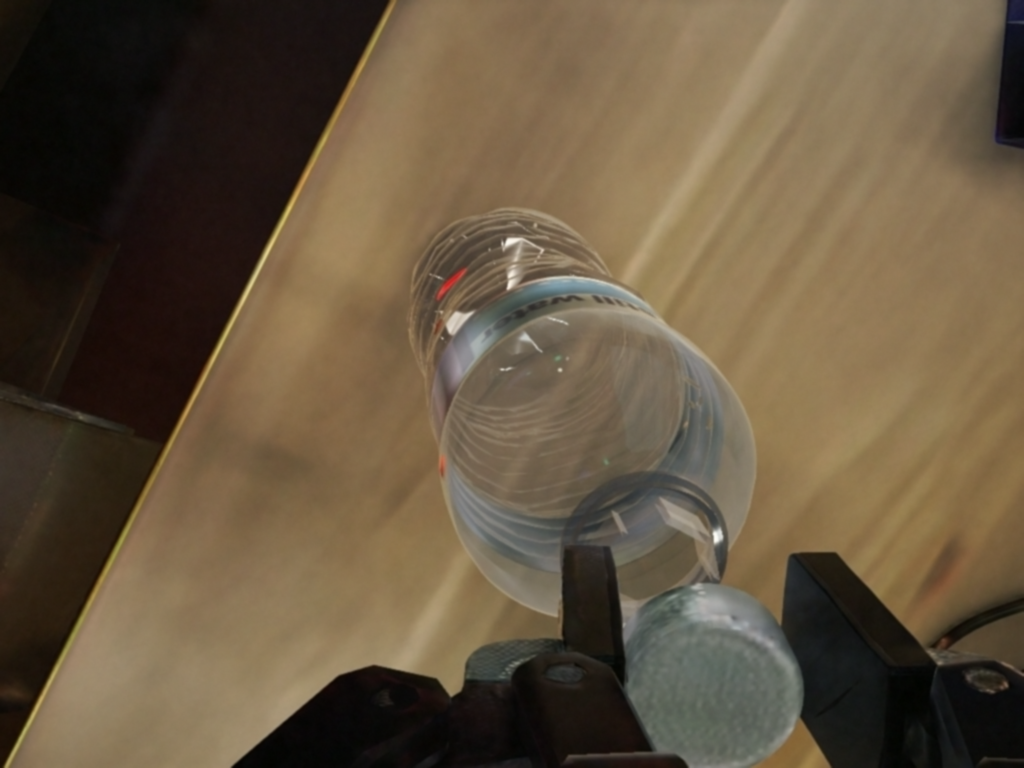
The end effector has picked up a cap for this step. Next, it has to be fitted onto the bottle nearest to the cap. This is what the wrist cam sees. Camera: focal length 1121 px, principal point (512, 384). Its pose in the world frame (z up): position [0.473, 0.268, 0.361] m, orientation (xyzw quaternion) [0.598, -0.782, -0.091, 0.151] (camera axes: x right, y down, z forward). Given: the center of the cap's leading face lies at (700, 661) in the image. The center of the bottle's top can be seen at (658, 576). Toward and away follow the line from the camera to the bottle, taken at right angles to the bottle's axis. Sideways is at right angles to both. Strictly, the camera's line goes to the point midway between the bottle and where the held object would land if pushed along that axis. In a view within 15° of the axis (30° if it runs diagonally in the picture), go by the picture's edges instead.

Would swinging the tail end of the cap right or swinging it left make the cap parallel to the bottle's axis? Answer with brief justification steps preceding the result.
Leading end at (700, 661)
10 mm back along its center line: (713, 702)
If it were straight, that would be at (720, 701)
The difference has a component of 7.2 px left
At about 7.21 px/mm, that's 7.2 / 7.21 = 1.0 mm
Its tail end leans asin(1.0 / 10) = 6° that way, so its leading end points right
=> Right

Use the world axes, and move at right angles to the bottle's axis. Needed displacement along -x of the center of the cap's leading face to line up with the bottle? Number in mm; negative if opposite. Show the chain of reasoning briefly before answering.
Move right ≈ 0.3 mm, along [0.22, -0.98, 0.00]
Move to the far side ≈ -3.0 mm, along [-0.98, -0.22, 0.00]
x: 0.3 × 0.22 + -3.0 × -0.98 = 3.0 mm
=> -3.0

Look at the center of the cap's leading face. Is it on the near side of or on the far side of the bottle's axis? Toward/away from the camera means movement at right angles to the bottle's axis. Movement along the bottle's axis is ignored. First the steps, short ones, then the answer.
Leading end at (700, 661), bottle at (658, 576)
Gap along the axis ≈ 20.9 mm
Pushed straight on, it lands at (663, 590)
Its miss has a component of 15.7 px to the far side
Scale that way ≈ 5.26 px/mm
Offset = 15.7 / 5.26 = 3.0 mm
=> Far side

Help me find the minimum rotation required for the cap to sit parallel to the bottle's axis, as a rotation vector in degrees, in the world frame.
[6, 0, 0]

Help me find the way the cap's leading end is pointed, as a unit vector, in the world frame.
[0.00, -0.10, -0.99]

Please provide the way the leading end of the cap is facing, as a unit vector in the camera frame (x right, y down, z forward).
[-0.03, -0.35, 0.94]

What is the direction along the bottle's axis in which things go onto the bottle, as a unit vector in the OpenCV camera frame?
[-0.13, -0.32, 0.94]

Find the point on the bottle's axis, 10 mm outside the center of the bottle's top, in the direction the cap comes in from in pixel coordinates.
(674, 607)
